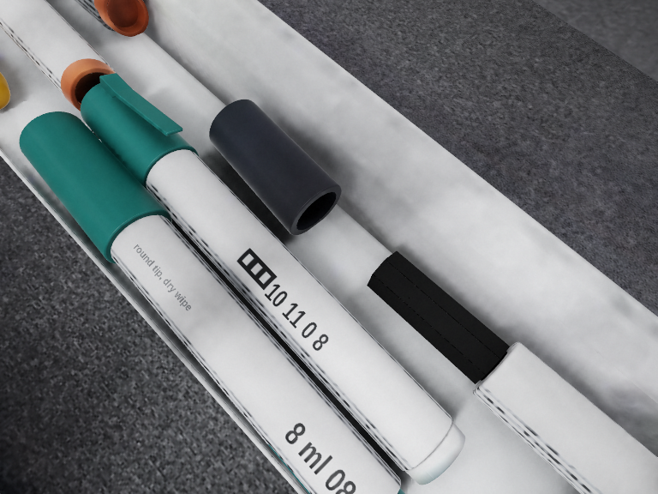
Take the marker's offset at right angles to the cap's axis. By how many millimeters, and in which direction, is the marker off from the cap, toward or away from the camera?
4.3 mm away from the camera

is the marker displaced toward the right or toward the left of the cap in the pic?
toward the right

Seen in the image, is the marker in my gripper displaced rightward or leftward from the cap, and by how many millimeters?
Rightward, 2.5 mm

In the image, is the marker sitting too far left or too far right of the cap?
Right

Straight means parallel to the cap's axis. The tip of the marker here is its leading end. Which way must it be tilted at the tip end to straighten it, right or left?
right

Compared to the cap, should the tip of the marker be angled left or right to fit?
Right.

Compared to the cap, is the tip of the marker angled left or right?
Left.

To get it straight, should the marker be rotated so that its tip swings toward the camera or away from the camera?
Toward the camera

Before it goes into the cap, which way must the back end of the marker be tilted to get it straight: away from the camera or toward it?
The back end must be tilted 6° away from the camera.
